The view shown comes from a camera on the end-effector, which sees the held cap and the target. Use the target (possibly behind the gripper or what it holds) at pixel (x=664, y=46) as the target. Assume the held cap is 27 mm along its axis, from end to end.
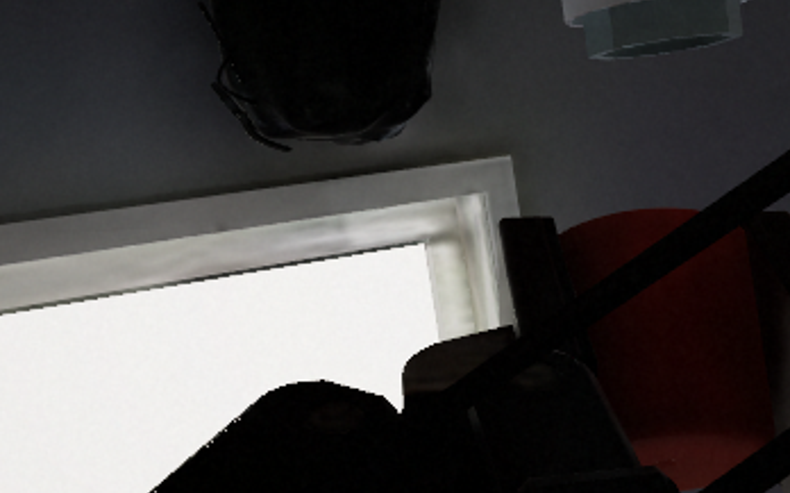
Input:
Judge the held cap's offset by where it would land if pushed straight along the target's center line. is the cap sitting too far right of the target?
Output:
no

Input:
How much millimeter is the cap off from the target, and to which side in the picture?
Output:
6.0 mm to the left

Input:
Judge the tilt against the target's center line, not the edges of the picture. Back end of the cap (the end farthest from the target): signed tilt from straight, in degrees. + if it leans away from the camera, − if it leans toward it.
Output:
-28°

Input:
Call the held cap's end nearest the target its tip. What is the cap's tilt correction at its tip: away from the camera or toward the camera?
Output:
The tip needs 28° toward the camera.
